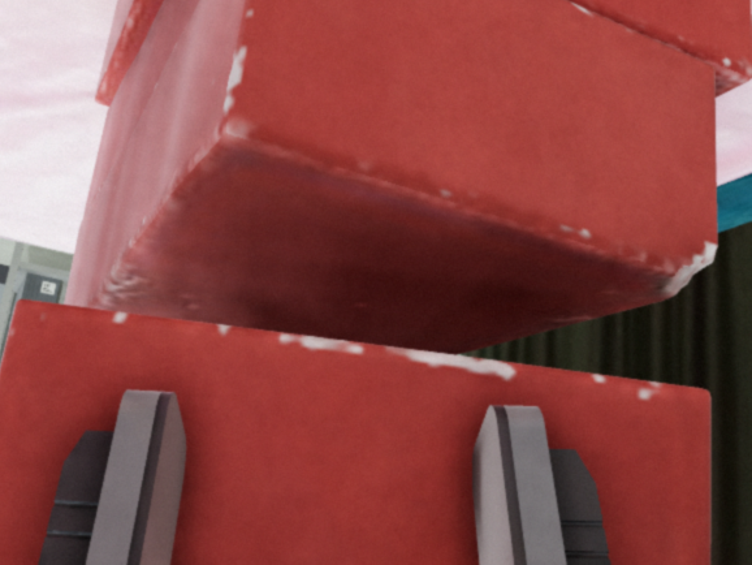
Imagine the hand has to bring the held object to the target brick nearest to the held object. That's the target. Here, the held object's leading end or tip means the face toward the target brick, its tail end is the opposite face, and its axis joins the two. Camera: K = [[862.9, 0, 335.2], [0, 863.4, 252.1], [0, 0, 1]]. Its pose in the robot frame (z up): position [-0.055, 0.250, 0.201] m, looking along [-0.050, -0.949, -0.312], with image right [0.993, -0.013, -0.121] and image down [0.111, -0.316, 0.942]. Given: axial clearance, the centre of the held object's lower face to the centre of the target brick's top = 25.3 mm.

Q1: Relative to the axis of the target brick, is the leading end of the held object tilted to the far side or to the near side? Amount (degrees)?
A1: 1° to the near side
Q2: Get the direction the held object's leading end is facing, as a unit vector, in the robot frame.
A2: [0.01, 0.02, -1.00]
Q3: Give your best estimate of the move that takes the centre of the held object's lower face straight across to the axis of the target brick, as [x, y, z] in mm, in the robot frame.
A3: [-21.0, 1.2, 0.0]
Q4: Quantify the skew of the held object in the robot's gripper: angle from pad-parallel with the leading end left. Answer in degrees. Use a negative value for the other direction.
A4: -5
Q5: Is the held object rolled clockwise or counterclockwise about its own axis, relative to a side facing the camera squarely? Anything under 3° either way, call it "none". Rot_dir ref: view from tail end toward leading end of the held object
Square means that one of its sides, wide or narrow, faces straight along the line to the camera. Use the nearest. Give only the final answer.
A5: none
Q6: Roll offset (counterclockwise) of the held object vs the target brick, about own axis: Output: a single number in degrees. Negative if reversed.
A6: +22
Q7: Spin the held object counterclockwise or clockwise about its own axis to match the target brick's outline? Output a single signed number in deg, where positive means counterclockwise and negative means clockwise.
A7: -22
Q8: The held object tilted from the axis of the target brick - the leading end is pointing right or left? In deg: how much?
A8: 0°
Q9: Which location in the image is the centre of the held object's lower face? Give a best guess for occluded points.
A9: (341, 418)
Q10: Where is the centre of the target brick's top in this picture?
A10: (283, 327)
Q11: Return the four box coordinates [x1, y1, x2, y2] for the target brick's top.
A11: [53, 133, 737, 395]
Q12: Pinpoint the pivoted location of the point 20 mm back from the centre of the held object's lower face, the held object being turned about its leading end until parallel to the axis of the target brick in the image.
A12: (333, 487)
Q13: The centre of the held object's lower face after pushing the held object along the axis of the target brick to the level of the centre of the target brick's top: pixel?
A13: (351, 335)
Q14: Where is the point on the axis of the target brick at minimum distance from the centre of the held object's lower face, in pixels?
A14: (271, 409)
